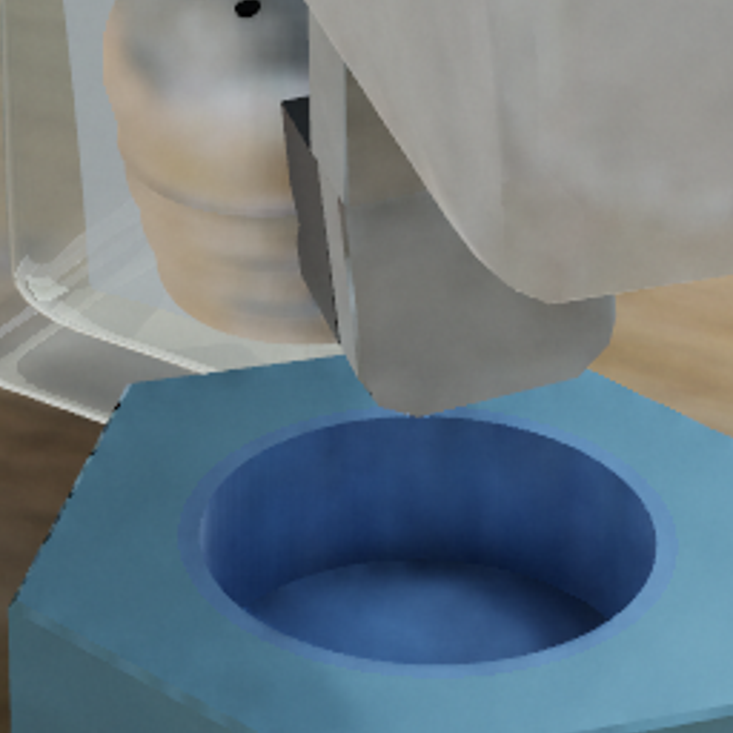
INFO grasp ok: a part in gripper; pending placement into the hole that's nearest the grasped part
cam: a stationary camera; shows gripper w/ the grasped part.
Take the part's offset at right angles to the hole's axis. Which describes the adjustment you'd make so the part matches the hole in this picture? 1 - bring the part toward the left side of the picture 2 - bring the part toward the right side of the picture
2
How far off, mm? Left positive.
5 mm
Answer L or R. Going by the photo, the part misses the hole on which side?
L
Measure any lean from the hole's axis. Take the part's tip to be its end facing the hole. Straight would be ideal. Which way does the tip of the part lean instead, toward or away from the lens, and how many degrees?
Away from the lens, 5°
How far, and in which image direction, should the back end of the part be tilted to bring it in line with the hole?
15° to the right
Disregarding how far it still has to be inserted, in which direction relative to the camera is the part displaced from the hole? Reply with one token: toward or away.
away
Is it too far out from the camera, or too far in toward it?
Too far out from the camera, 6 mm.
